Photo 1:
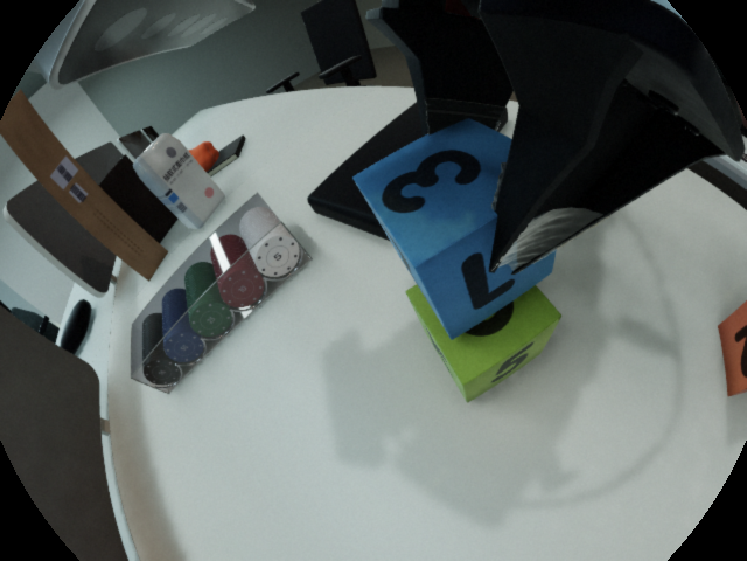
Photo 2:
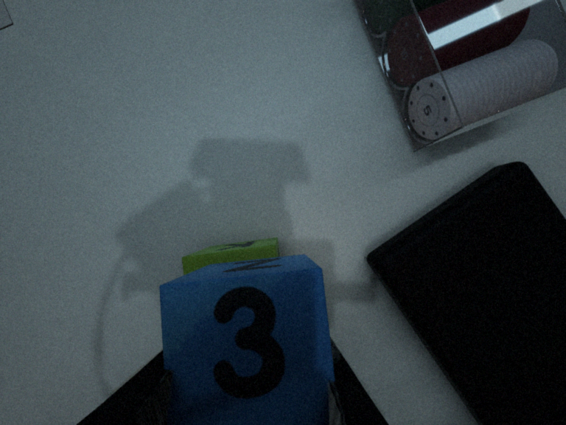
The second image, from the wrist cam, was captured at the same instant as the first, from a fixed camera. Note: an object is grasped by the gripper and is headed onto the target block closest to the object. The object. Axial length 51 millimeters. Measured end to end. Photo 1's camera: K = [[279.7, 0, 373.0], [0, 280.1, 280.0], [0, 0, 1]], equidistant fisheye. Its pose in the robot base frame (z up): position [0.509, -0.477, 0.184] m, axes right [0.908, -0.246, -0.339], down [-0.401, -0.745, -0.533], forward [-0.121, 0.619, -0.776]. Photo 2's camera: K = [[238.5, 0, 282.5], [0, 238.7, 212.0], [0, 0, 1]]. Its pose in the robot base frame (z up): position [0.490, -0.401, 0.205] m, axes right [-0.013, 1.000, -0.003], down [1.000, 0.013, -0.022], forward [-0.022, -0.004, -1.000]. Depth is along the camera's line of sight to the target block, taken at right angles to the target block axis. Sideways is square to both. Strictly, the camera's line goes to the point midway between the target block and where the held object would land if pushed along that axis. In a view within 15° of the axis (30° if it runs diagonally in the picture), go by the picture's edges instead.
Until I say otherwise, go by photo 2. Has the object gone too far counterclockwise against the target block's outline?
No
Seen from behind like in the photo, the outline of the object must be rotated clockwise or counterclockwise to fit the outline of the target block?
counterclockwise
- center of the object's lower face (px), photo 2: [262, 309]
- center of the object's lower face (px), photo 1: [472, 264]
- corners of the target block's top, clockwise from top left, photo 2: [180, 256], [275, 244], [288, 338], [192, 351]
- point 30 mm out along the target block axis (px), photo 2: [218, 322]
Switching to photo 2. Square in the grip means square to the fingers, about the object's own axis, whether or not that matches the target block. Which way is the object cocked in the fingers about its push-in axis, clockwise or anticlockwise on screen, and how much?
anticlockwise, 9°
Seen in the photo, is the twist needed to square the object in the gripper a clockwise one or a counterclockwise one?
It's a clockwise twist.
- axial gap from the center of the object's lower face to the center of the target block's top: 6.2 mm
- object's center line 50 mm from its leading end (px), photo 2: [248, 362]
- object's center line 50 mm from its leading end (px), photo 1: [447, 170]
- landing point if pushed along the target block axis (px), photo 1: [472, 272]
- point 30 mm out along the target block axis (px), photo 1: [479, 259]
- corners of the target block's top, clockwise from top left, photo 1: [403, 290], [491, 237], [563, 315], [462, 386]
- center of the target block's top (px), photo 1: [481, 302]
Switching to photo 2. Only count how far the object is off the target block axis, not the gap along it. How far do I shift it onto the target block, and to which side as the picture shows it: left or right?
15.6 mm to the left
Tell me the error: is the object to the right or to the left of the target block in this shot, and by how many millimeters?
To the right, 15.6 millimeters
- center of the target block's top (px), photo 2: [234, 297]
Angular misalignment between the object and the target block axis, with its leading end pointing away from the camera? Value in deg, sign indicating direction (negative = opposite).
4
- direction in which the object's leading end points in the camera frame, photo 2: [-0.01, 0.09, 1.00]
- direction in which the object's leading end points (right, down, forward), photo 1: [0.40, 0.51, 0.76]
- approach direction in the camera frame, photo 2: [0.00, 0.02, 1.00]
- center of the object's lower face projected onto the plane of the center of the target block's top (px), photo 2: [263, 304]
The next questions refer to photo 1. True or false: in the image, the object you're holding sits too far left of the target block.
True
